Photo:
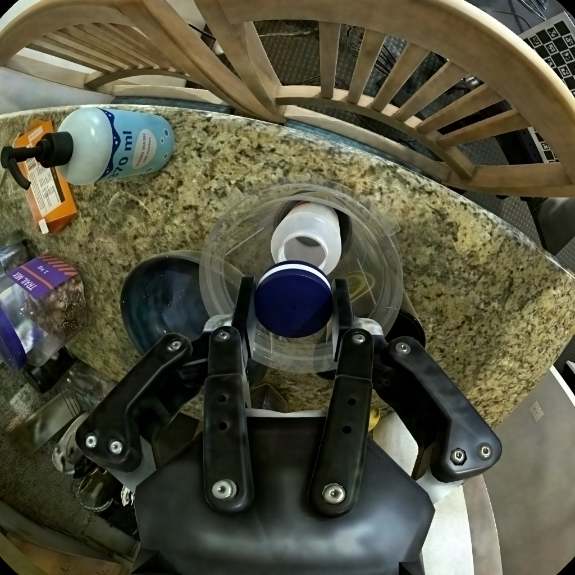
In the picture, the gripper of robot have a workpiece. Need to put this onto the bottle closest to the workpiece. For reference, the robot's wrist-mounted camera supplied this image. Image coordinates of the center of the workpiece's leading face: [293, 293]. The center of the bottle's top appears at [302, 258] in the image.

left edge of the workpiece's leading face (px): [256, 285]
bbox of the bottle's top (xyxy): [278, 234, 327, 281]
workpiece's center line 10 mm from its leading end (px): [293, 305]
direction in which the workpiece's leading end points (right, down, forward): [0.05, -0.53, 0.85]
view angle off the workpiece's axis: 33.4 deg
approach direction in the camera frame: [0.15, -0.44, 0.89]
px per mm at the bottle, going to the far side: 1.5
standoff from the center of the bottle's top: 34.4 mm
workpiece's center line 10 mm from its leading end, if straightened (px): [291, 303]
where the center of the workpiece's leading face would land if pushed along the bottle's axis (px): [301, 269]
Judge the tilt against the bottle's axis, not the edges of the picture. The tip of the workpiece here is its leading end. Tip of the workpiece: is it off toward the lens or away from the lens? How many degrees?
Toward the lens, 4.2°
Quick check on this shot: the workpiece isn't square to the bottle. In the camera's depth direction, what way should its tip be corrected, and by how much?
Away from the camera, 4.2°
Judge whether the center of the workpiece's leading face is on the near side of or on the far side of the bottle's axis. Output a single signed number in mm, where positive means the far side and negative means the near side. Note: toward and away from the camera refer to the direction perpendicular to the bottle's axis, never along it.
7.4
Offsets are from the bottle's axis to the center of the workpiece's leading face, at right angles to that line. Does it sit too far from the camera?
Yes.
